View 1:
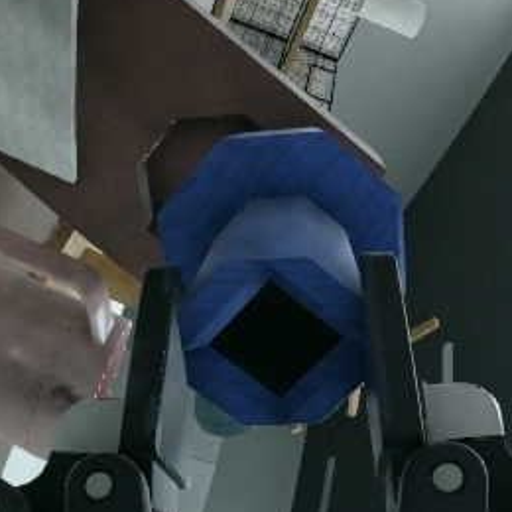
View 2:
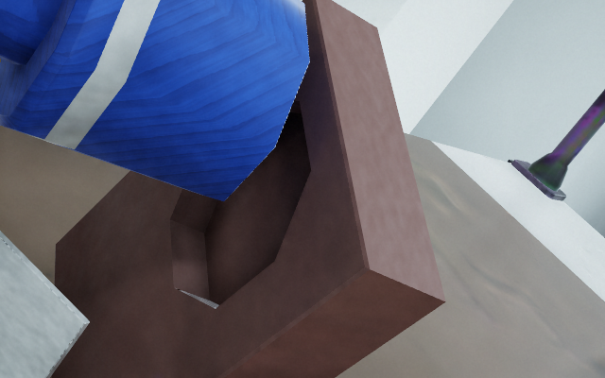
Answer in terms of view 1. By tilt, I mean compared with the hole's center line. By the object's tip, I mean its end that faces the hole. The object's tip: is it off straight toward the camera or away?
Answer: Away, by 7°.

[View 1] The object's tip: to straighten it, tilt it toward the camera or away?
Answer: Toward, by 7°.

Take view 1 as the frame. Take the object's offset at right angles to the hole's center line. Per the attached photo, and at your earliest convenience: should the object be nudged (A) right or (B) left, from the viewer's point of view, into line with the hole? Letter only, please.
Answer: B

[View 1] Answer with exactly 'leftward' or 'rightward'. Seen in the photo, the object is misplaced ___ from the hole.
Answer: rightward

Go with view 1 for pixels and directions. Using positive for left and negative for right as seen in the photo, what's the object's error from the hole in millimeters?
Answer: -26.3 mm

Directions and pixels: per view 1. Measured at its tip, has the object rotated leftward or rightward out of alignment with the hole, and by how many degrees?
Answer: Rightward, 2°

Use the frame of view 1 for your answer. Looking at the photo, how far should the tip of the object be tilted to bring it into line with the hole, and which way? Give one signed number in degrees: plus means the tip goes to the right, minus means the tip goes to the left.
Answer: -2°

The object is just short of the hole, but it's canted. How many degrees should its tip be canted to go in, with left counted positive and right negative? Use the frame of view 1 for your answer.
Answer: +2°
